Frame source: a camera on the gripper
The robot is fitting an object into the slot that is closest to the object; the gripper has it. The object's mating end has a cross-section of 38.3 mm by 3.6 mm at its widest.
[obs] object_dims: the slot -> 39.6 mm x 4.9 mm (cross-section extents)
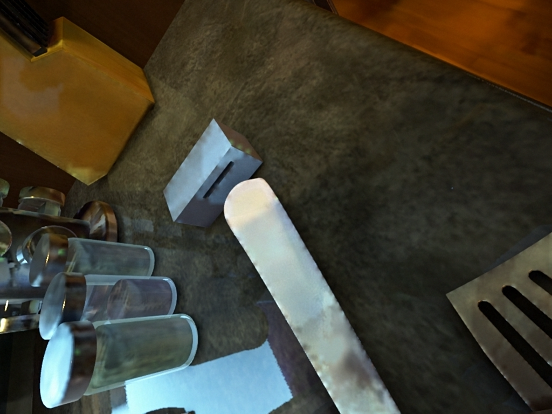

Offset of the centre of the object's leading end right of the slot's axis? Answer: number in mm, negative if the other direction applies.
11.3

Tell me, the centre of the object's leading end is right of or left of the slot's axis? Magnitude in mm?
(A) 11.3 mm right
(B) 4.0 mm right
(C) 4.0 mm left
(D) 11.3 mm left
A

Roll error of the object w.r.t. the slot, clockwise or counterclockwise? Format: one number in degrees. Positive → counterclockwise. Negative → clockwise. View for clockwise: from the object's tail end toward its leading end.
-21

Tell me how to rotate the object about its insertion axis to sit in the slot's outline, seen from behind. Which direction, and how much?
Counterclockwise, 21 degrees

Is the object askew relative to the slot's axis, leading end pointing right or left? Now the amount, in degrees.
0°

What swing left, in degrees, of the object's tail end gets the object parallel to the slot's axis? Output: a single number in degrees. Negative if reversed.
0

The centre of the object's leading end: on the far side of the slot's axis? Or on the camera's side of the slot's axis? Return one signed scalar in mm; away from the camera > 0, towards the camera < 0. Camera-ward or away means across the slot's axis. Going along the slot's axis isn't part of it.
-4.5

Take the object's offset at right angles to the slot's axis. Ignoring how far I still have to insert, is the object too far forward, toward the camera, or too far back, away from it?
It's too far forward.

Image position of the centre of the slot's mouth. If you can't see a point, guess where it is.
x=218, y=180

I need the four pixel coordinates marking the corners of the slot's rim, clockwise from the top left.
x=230, y=160, x=235, y=162, x=207, y=199, x=202, y=197

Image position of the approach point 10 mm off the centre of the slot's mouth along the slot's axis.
x=222, y=188

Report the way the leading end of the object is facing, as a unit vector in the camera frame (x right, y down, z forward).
[-0.46, -0.68, 0.58]

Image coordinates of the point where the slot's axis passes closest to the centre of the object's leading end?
x=226, y=196

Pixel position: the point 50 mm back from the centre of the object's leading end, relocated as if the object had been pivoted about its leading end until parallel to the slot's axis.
x=268, y=235
